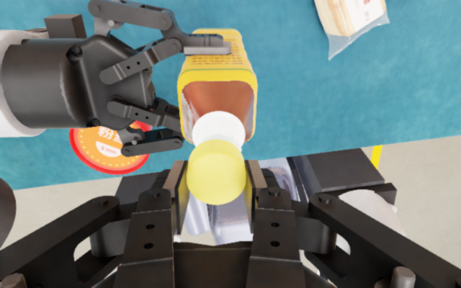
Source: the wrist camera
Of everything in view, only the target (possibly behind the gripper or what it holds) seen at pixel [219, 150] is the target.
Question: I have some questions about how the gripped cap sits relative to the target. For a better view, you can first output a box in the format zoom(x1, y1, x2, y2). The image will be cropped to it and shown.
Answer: zoom(170, 100, 270, 200)
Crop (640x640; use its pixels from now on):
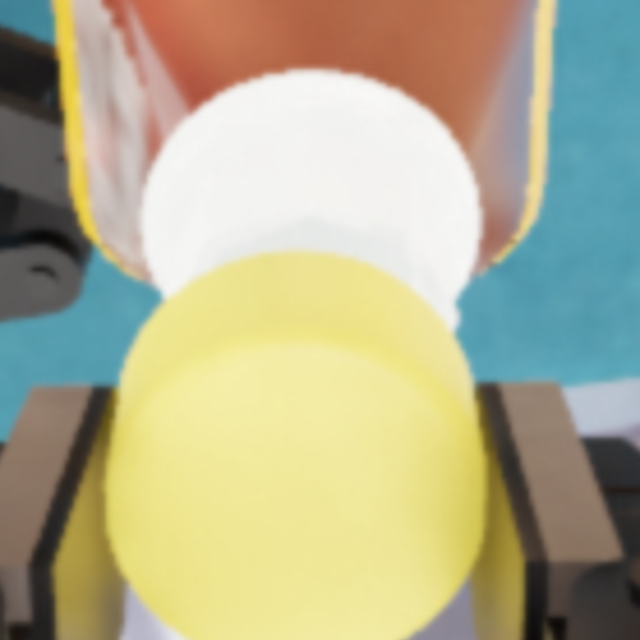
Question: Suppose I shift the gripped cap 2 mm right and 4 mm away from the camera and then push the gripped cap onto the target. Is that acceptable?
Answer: Not yet. That move goes the wrong way. Tilt the gripped cap's tail end 10° away from the camera, pivoting on its leading end. Shift the gripped cap 2 mm right and 4 mm toward the camera. Then guide it straight on.
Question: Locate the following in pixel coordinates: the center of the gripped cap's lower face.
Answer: (296, 415)
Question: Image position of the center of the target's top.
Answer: (314, 325)
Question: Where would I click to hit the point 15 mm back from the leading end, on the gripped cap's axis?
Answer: (297, 498)
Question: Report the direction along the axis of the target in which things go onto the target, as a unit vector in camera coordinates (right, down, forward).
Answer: [-0.04, -0.53, 0.85]
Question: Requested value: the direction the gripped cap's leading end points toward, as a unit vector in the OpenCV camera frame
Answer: [-0.05, -0.37, 0.93]
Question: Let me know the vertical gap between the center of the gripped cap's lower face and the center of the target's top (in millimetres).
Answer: 8 mm
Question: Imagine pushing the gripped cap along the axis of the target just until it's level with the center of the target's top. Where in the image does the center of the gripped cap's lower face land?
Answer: (296, 362)
